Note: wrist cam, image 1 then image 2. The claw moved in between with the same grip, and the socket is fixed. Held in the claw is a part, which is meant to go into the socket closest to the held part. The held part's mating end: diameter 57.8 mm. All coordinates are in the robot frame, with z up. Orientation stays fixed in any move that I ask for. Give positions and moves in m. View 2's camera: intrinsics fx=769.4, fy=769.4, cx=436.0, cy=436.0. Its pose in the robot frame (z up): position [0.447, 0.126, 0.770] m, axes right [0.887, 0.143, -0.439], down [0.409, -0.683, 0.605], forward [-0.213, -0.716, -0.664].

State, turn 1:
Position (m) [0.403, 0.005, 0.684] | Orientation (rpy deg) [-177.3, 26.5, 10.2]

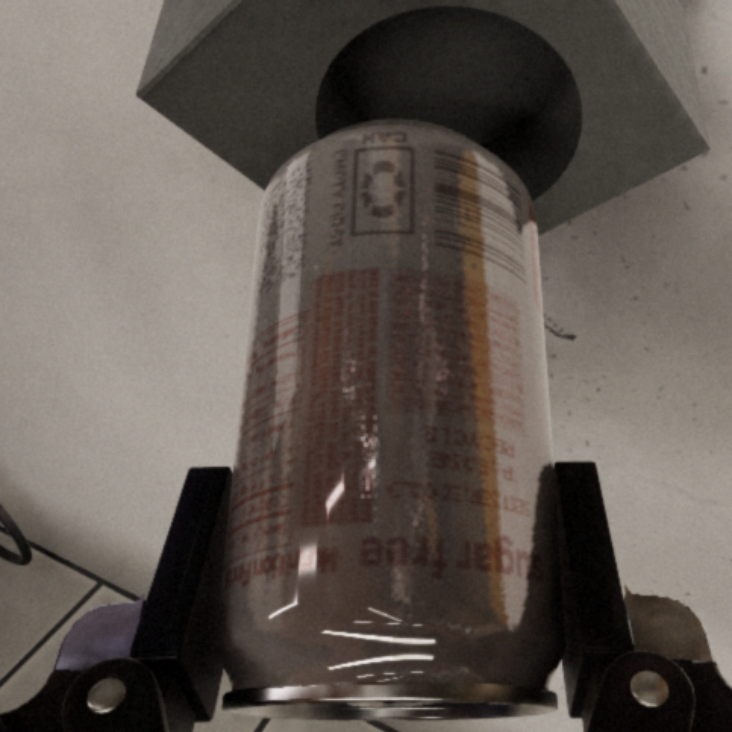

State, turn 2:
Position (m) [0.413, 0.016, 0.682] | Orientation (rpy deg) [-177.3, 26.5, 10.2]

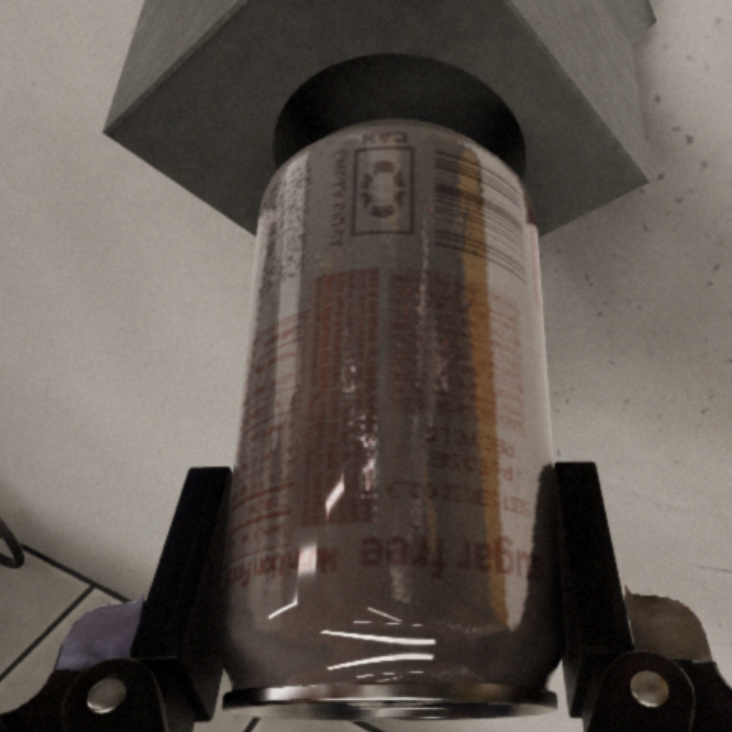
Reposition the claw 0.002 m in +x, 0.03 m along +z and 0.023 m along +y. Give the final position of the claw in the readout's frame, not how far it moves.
[0.415, 0.039, 0.712]

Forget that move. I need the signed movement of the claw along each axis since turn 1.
[0.010, 0.011, -0.002]

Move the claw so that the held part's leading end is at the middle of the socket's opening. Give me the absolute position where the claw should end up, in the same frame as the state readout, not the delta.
[0.405, 0.014, 0.666]

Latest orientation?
[-177.3, 26.5, 10.2]
